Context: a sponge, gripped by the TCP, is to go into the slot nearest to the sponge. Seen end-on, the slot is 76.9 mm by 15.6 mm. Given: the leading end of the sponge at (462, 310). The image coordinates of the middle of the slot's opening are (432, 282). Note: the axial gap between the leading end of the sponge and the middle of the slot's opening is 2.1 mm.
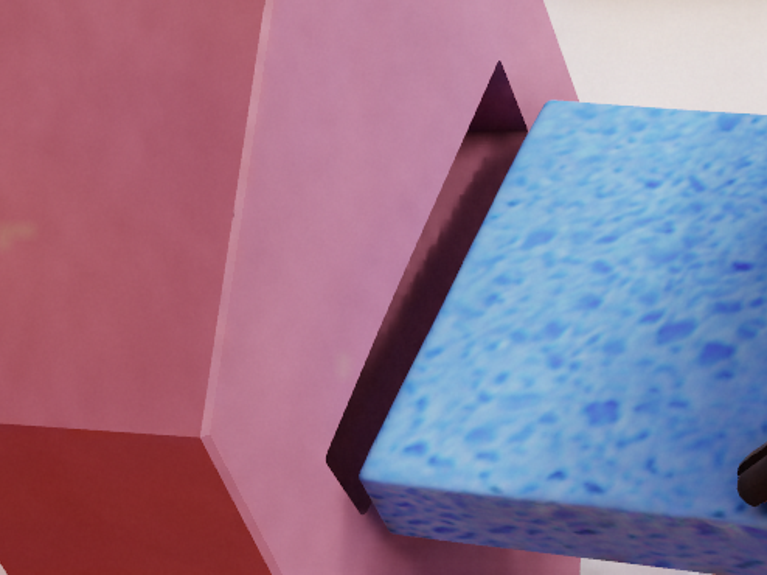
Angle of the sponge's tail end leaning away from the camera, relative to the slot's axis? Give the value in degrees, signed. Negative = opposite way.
1
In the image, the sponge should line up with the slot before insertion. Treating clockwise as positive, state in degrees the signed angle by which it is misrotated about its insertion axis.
+2°
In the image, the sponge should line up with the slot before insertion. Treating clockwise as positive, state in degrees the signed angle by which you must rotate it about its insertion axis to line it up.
-2°
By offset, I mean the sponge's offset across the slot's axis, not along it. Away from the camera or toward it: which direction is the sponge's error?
Away from the camera.
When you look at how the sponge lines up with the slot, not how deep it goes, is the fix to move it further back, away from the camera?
No
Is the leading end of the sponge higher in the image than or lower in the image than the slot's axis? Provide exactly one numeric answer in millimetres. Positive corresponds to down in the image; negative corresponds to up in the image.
3.9
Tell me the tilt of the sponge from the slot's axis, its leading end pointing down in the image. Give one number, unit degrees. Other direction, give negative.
-3
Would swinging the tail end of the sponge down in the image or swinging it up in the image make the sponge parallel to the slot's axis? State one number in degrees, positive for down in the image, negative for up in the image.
-3
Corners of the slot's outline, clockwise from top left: (500, 55), (528, 132), (360, 526), (324, 451)
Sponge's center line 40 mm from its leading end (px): (733, 337)
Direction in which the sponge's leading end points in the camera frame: [-0.89, -0.07, 0.46]
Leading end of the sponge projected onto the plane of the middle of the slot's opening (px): (448, 310)
